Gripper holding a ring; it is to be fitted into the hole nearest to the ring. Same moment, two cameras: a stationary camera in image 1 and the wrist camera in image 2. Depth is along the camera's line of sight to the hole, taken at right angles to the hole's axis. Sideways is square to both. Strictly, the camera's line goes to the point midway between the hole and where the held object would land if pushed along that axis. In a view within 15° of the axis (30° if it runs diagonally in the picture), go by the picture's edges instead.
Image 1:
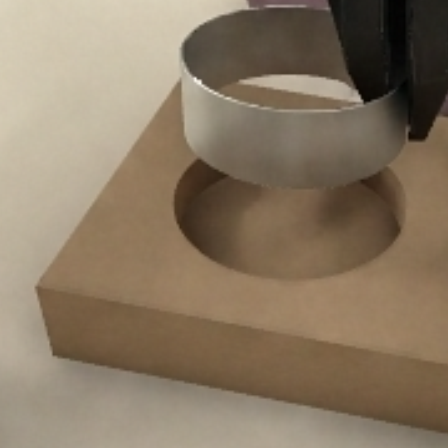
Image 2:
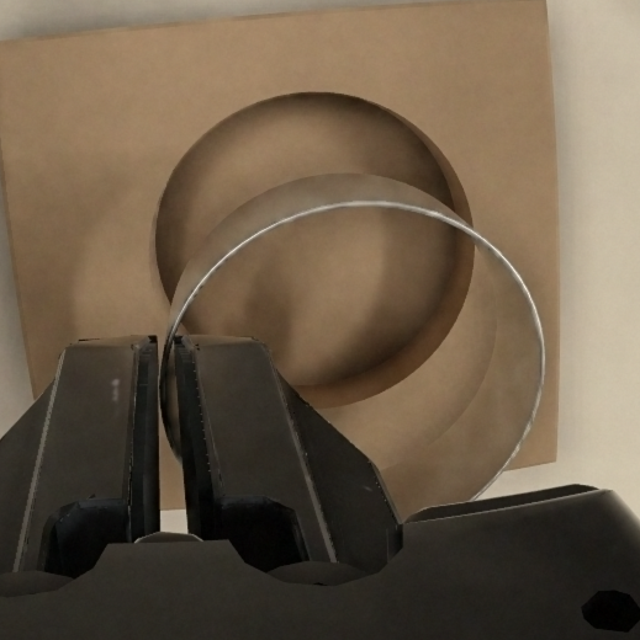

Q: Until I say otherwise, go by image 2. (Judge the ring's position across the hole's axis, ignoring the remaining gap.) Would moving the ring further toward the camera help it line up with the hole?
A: Yes

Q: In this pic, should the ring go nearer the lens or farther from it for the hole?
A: Nearer

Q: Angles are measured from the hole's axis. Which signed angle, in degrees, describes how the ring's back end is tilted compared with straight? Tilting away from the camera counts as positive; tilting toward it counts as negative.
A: +3.4°

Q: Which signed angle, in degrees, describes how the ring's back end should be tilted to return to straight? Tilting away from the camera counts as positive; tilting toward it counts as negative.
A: -3.4°

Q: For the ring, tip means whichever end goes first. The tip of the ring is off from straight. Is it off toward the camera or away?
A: toward
